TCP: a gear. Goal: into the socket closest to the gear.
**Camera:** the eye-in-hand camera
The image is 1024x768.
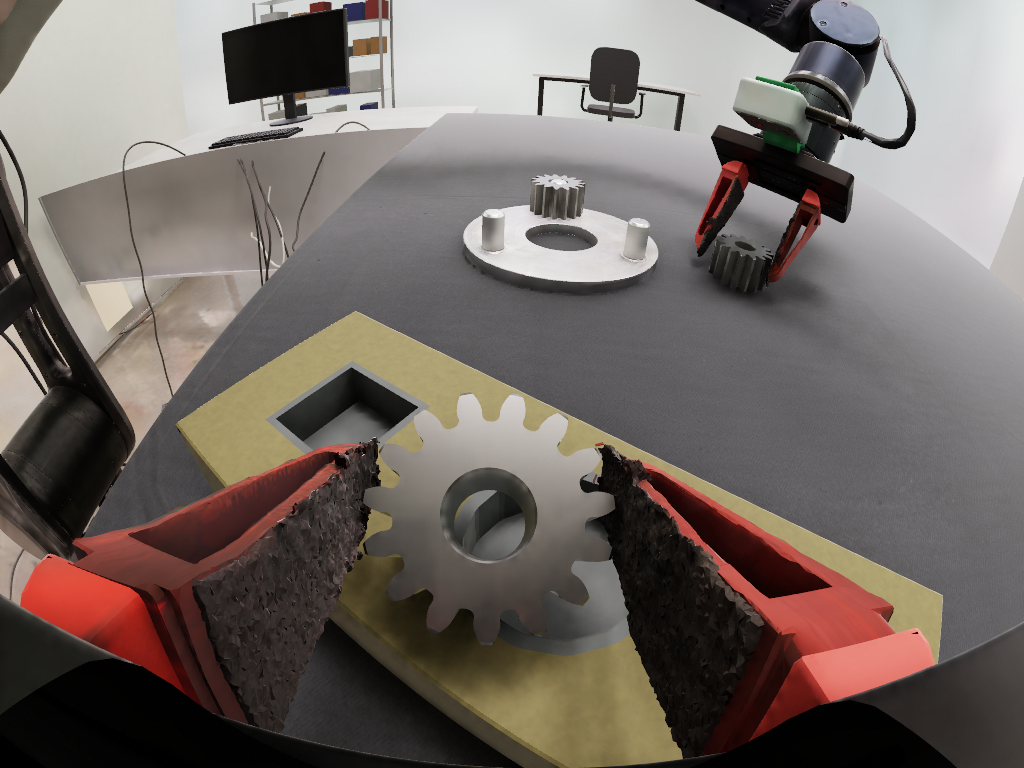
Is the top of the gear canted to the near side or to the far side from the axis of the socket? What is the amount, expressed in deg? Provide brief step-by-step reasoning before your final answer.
If it were straight, the gear would be seen about 33° from end-on
It's seen about 4° from end-on
Its top leans 33 - 4 = 29° to the near side, so its lower end points to the far side
Answer: 29° to the near side
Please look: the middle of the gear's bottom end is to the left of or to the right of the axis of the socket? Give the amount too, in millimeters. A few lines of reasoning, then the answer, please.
Lower end at (489, 524), socket at (559, 549)
Gap along the axis ≈ 11.2 mm
Pushed straight in, it lands at (489, 551)
Its miss has a component of 69.5 px left
Scale that way ≈ 4.35 px/mm
Offset = 69.5 / 4.35 = 16.0 mm
Answer: 16.0 mm left
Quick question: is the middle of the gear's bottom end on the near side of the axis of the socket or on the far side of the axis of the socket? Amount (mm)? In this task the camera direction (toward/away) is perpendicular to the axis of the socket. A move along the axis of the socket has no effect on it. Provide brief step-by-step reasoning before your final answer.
Lower end at (489, 524), socket at (559, 549)
Gap along the axis ≈ 11.2 mm
Pushed straight in, it lands at (489, 551)
Its miss has a component of 9.4 px to the near side
Scale that way ≈ 3.69 px/mm
Offset = 9.4 / 3.69 = 2.5 mm
Answer: 2.5 mm to the near side
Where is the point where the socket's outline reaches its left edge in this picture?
(463, 538)
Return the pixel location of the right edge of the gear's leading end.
(588, 535)
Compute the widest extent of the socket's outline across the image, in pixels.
192
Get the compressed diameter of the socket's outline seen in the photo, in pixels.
163
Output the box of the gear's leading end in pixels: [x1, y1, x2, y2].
[391, 429, 588, 623]
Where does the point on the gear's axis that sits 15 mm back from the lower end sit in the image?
(489, 519)
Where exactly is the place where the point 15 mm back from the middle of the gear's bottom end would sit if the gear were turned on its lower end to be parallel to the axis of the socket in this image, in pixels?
(489, 481)
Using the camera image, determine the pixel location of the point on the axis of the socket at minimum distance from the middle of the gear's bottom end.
(565, 523)
